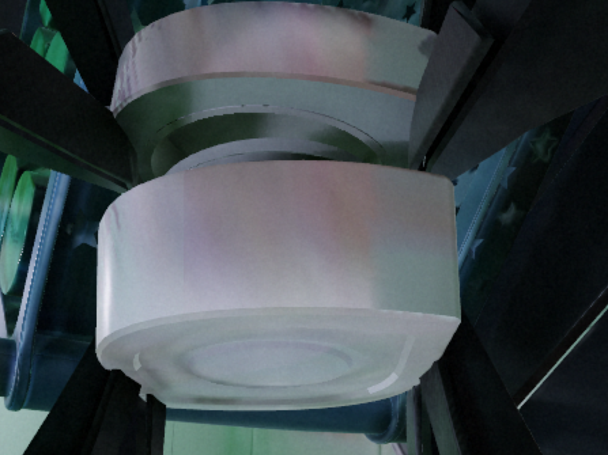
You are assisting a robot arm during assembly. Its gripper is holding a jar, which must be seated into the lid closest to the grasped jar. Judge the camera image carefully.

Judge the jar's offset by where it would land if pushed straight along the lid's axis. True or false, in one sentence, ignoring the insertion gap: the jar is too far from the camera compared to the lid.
False, it is not too far from the camera.
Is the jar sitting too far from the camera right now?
No
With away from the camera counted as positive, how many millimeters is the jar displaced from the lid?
-2 mm
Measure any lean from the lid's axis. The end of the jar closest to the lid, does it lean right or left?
It leans left.
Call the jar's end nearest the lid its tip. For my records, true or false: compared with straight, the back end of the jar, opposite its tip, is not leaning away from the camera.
True
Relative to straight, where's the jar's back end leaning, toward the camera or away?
It's leaning toward the camera.
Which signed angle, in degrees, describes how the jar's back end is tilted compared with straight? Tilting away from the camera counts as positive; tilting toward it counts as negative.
-4°
